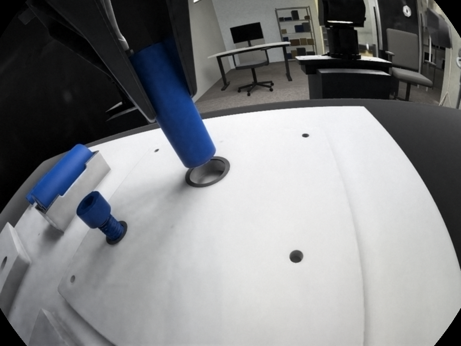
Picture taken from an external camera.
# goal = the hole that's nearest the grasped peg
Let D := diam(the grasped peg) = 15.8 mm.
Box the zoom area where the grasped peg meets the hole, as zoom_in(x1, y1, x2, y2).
zoom_in(50, 30, 290, 270)
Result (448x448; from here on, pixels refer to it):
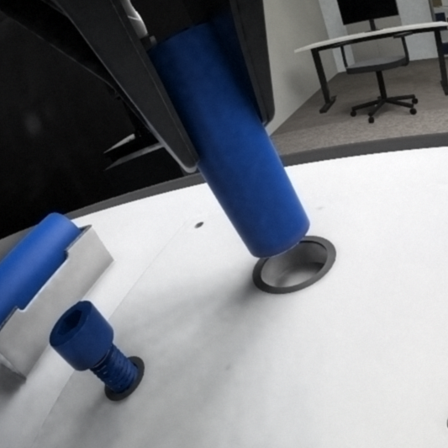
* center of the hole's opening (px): (293, 262)
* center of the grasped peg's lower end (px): (279, 236)
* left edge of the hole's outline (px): (260, 276)
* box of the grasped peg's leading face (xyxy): [250, 215, 310, 259]
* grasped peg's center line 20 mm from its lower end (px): (239, 163)
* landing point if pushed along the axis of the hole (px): (288, 258)
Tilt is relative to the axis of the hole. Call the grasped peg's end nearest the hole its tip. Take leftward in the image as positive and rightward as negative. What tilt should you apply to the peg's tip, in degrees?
6.1°
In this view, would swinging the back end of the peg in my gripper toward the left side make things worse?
Yes
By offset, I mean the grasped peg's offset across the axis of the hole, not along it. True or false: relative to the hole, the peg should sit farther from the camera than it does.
False
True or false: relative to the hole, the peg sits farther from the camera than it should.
True
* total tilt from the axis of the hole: 6.2°
